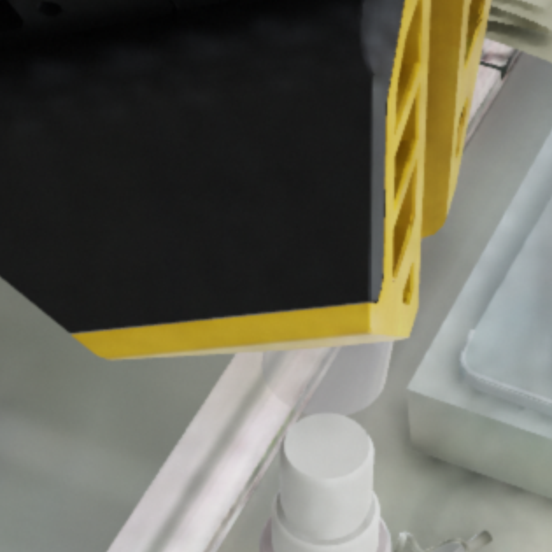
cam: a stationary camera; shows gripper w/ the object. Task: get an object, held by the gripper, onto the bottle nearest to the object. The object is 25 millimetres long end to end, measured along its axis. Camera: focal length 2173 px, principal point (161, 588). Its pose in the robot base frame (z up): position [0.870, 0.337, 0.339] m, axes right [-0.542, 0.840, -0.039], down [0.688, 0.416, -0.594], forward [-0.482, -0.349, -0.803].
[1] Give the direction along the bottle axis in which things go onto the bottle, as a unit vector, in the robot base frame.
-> [0.00, 0.00, -1.00]
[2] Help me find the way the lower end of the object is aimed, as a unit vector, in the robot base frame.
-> [0.02, -0.10, -0.99]
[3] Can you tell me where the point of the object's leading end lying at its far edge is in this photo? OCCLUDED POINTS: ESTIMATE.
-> (325, 321)
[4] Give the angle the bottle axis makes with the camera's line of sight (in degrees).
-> 40
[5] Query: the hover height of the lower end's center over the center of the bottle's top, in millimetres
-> 11.9
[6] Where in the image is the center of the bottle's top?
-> (327, 444)
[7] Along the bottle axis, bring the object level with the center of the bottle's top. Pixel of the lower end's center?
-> (322, 427)
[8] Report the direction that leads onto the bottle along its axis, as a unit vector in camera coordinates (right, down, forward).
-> [0.04, 0.59, 0.80]
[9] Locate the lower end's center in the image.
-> (324, 368)
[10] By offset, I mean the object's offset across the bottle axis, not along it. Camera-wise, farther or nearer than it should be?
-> Farther
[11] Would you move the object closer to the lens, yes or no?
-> Yes
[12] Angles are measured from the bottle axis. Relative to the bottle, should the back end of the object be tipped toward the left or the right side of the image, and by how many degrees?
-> Toward the left side, 6 degrees
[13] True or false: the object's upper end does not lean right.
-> false
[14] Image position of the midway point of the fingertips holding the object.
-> (385, 277)
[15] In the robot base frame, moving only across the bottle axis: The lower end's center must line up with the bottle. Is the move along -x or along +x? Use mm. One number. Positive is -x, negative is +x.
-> -2.3
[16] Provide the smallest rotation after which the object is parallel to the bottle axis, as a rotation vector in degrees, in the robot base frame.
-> [6, 1, 0]
